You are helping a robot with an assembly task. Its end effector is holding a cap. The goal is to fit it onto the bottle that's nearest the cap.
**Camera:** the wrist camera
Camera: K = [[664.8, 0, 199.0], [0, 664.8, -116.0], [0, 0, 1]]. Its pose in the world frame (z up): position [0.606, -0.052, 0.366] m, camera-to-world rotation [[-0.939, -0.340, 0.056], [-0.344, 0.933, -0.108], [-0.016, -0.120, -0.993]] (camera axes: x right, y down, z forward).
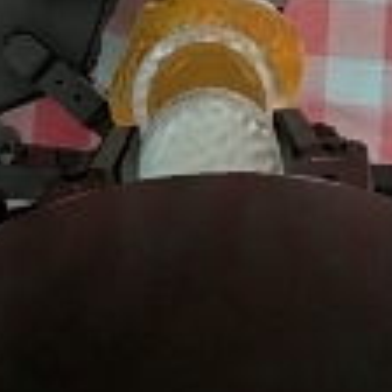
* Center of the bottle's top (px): [206, 110]
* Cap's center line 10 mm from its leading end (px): [210, 171]
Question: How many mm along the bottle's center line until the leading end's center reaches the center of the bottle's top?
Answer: Hard to tell when looking along the axis: roughly 0 to 6 mm. A look from the side would help.
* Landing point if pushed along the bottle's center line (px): [209, 153]
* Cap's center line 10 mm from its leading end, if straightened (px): [209, 167]
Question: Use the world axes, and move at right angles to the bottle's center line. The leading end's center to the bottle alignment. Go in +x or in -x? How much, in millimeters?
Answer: 5 mm +x
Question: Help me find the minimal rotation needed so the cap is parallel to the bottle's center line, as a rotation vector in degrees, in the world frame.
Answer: [4, 3, 0]
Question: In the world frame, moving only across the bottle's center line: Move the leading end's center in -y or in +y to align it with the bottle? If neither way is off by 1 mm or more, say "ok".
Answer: -y
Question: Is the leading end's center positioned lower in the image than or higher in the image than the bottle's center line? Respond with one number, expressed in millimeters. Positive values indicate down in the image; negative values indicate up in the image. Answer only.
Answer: +11
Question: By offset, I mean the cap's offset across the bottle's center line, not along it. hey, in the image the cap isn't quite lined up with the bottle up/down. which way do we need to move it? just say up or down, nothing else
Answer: up
